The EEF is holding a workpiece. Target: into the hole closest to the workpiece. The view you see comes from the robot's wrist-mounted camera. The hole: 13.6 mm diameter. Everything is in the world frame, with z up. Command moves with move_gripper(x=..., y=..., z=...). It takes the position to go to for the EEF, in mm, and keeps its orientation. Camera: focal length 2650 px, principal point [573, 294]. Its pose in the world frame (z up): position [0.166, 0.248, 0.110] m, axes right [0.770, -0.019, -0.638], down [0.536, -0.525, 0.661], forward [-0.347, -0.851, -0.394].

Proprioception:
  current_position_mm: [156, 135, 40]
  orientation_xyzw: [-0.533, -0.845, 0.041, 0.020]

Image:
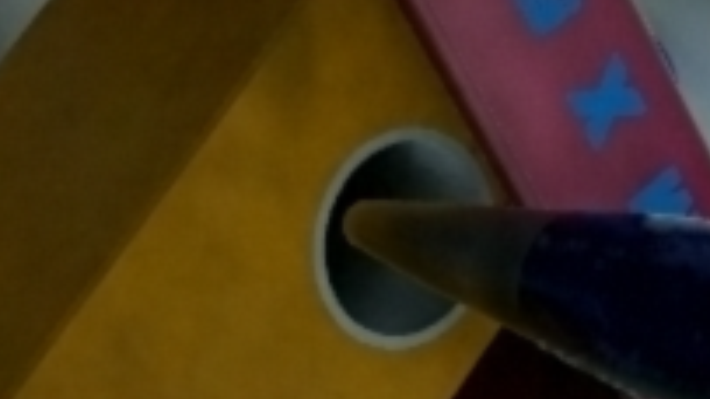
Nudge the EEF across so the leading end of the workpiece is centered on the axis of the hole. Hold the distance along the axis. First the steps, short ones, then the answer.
Now at [156, 135, 40]
Move by [4, -6, -5]
x: 156 + 4 = 160
y: 135 - 6 = 129
z: 40 - 5 = 35
So: move_gripper(x=160, y=129, z=35)
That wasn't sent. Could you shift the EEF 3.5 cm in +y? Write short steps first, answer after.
Now at [156, 135, 40]
Move by [0, 35, 0]
x: 156 + 0 = 156
y: 135 + 35 = 170
z: 40 + 0 = 40
So: move_gripper(x=156, y=170, z=40)
